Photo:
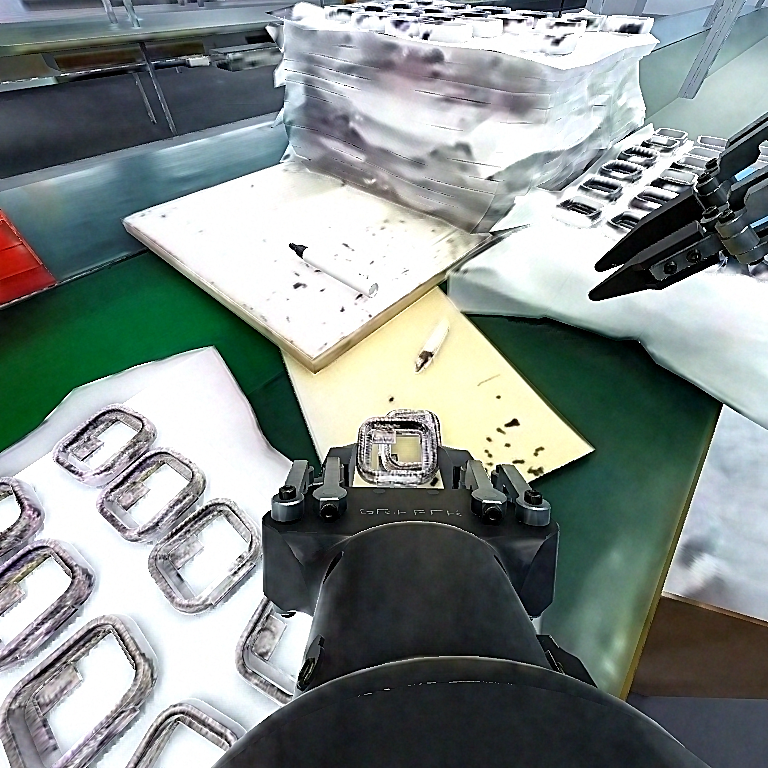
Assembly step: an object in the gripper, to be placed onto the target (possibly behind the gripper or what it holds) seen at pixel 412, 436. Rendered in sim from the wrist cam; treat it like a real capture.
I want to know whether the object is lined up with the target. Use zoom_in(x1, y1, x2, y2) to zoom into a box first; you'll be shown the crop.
zoom_in(260, 390, 490, 620)
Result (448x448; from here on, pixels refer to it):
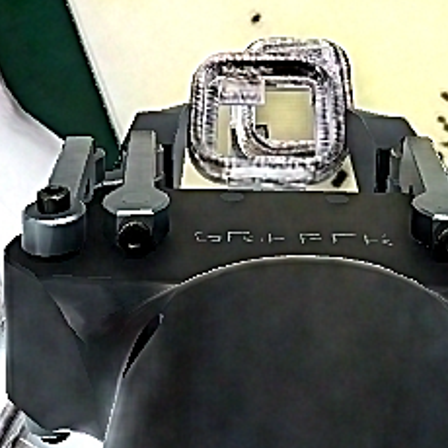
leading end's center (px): (266, 123)
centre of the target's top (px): (296, 89)
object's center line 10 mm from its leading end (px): (267, 108)
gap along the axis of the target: 16.6 mm
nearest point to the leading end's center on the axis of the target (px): (300, 64)
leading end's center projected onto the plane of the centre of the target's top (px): (264, 148)
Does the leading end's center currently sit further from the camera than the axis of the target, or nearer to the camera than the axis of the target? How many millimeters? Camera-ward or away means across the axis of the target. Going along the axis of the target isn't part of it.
24.8 mm nearer
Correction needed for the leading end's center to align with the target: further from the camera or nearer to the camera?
further
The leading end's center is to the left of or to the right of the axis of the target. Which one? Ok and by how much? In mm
9.3 mm left
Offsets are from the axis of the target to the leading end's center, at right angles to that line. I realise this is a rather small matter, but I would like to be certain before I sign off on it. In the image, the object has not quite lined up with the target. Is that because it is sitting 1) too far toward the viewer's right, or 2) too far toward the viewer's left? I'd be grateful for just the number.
2
